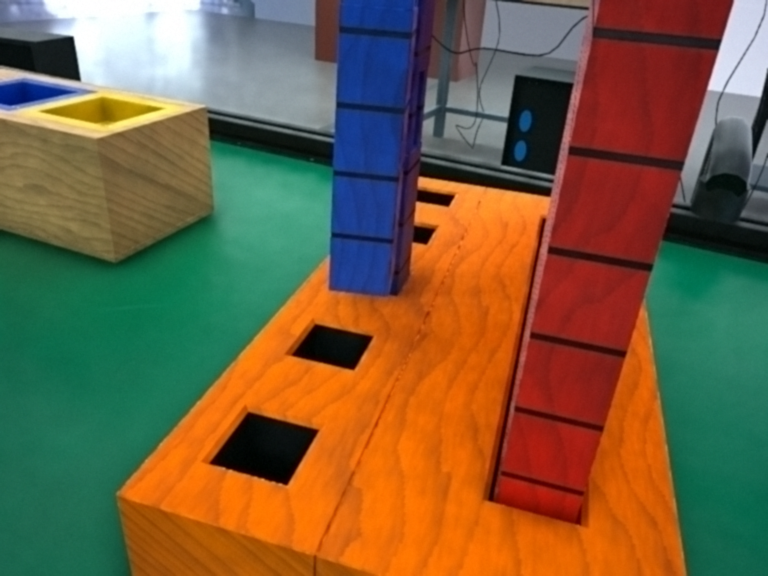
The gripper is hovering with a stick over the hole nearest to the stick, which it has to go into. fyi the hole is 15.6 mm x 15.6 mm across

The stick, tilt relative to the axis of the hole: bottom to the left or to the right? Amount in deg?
Left, 1 degree
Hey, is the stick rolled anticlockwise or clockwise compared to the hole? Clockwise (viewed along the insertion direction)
Anticlockwise
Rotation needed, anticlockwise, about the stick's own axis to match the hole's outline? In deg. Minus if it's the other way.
-10
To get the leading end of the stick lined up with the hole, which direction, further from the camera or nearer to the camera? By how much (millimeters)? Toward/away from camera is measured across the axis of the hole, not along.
Nearer, 8 mm
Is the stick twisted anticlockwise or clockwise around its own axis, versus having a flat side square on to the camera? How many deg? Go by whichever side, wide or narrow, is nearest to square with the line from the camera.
Clockwise, 6 degrees
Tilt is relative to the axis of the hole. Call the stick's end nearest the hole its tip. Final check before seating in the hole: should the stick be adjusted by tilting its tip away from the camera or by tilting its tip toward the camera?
It should be adjusted by tilting its tip 2° away from the camera.
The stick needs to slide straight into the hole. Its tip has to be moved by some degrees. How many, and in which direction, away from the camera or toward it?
2 degrees, away from the camera.
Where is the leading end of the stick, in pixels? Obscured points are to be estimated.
(362, 281)
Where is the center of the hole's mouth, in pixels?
(333, 342)
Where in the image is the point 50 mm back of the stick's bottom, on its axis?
(376, 61)
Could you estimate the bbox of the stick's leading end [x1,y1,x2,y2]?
[328, 266, 393, 298]
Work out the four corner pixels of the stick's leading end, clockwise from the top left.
(338, 266), (393, 272), (388, 298), (328, 291)
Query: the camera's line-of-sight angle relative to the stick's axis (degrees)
64 degrees
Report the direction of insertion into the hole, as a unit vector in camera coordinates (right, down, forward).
[-0.06, 0.87, 0.48]
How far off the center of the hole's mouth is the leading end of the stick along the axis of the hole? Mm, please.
12 mm
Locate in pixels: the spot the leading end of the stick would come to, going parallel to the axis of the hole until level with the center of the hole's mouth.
(359, 325)
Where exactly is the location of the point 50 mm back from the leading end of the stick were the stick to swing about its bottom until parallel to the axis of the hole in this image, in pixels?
(374, 62)
